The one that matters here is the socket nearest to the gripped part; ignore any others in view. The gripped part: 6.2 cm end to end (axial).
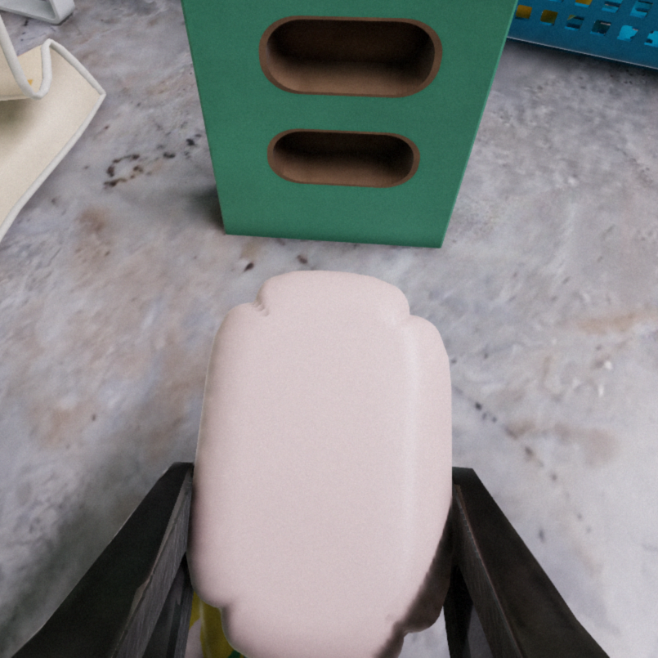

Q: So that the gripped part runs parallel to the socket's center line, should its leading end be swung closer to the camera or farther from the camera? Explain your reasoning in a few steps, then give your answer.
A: If it were straight, the gripped part would be seen about 56° from end-on
It's seen about 74° from end-on
Its rear end leans 74 - 56 = 18° farther from the camera, so its leading end points closer to the camera
Answer: farther
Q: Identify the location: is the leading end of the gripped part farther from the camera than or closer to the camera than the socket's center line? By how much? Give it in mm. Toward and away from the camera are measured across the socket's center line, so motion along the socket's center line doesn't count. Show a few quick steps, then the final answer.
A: Leading end at (332, 274), socket at (348, 58)
Gap along the axis ≈ 65.5 mm
Pushed straight in, it lands at (347, 60)
Its miss has a component of 1.1 px farther from the camera
Scale that way ≈ 3.38 px/mm
Offset = 1.1 / 3.38 = 0.3 mm
Answer: farther, 0.3 mm
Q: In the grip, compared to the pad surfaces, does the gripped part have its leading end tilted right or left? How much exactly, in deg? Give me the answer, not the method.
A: right, 4°
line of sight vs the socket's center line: 35°
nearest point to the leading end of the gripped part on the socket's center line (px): (334, 273)
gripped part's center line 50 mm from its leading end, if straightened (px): (311, 587)
